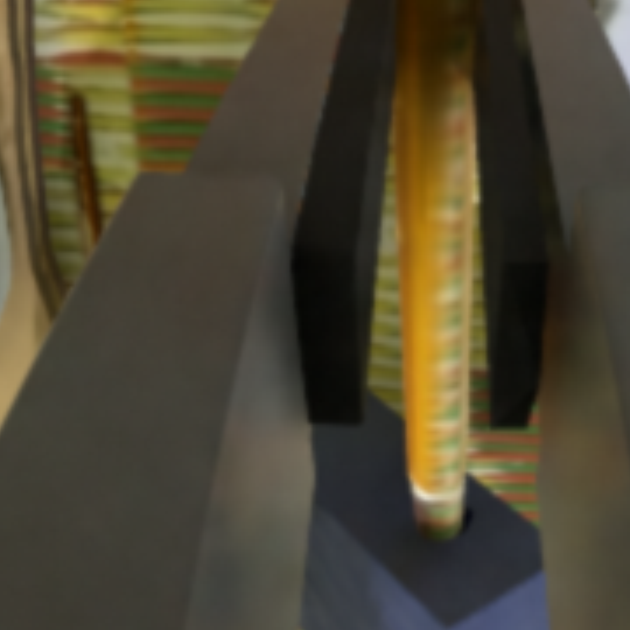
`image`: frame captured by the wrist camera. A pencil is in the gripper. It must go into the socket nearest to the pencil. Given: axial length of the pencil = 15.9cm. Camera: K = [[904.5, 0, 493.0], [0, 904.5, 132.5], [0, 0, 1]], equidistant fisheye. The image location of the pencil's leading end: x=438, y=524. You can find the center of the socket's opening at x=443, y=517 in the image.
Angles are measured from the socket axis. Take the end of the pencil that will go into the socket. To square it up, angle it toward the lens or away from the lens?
Toward the lens
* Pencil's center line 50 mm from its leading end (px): x=435, y=278
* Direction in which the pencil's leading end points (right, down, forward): [-0.04, 0.83, 0.55]
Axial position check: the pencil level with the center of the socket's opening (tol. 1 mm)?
Yes
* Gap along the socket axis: 0.06 cm
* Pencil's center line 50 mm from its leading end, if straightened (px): x=436, y=224
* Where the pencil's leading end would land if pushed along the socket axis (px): x=438, y=527
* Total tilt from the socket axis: 12°
